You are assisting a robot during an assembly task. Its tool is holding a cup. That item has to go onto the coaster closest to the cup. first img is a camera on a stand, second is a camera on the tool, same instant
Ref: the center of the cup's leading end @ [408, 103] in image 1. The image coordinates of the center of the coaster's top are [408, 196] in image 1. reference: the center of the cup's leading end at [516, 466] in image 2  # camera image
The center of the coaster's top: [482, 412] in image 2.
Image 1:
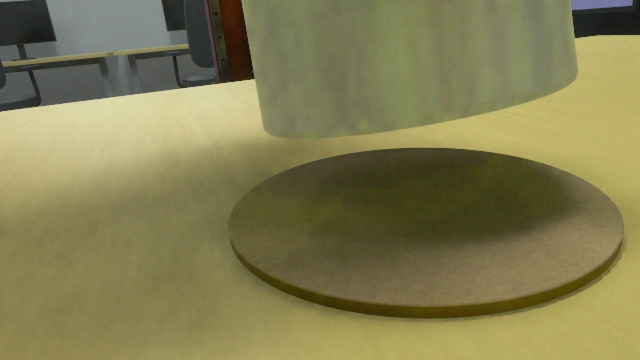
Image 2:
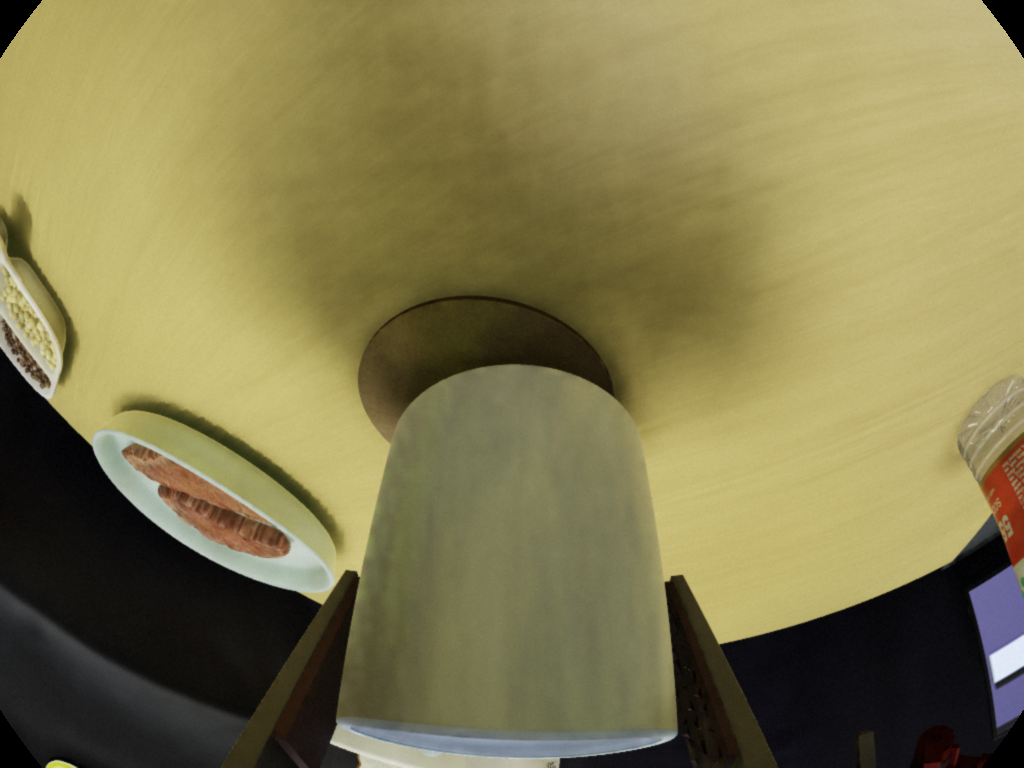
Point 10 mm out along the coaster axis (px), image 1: [407, 162]
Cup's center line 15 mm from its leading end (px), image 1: [401, 51]
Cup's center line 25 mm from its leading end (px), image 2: [514, 526]
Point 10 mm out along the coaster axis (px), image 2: [478, 432]
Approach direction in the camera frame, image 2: [0.09, -0.68, 0.73]
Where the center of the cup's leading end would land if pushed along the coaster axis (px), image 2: [521, 416]
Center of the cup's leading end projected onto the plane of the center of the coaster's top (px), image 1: [410, 178]
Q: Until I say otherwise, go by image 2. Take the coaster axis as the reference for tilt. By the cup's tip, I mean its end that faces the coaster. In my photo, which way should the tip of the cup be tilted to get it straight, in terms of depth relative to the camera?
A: Toward the camera
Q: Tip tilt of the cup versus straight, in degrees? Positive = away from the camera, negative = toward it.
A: +7°
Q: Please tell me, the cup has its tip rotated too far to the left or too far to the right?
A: Too far to the left.
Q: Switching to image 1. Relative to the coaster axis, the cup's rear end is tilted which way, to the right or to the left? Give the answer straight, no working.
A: Left
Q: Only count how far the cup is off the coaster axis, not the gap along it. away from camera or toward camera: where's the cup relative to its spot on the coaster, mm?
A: away from camera, 15.1 mm
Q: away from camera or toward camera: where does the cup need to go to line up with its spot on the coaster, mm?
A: toward camera, 15.1 mm
